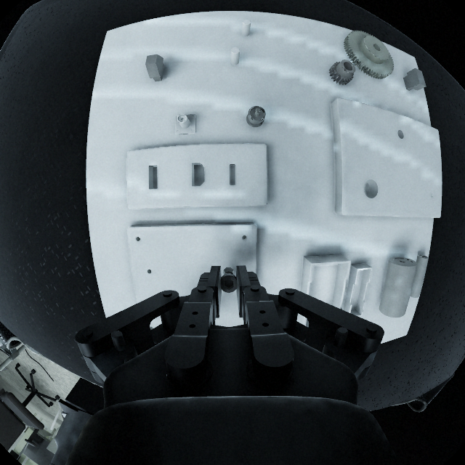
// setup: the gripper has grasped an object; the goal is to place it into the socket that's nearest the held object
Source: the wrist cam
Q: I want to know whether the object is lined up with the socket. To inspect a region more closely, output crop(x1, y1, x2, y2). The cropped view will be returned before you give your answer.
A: crop(180, 260, 280, 360)
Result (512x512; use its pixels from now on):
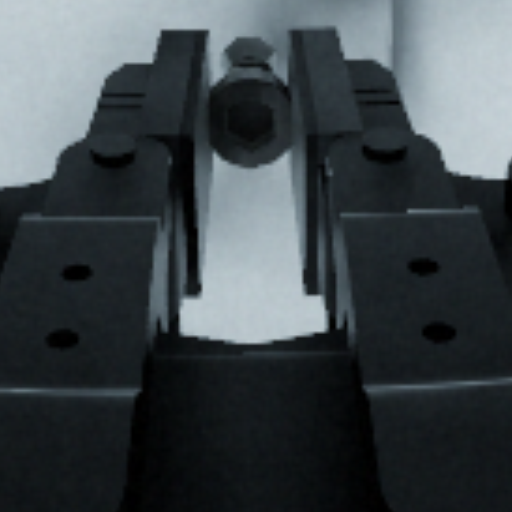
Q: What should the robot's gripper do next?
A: Tilt the object's back end 10° to the far side, pivoting on its leading end. Shift the object 2.0 mm to the near side. Then push it straight in.
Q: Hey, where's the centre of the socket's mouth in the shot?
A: [248, 62]
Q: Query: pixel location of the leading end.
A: [250, 81]
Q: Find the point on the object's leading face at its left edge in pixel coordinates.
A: [224, 81]
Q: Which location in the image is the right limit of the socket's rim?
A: [276, 63]
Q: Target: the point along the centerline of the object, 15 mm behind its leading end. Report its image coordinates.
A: [250, 102]
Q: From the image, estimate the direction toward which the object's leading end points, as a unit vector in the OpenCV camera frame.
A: [-0.02, -0.01, 1.00]
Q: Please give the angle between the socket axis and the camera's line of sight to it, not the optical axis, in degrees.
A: 21
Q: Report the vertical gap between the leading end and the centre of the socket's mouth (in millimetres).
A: 3.3
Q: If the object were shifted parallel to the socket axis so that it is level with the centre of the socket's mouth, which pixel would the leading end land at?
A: [250, 74]
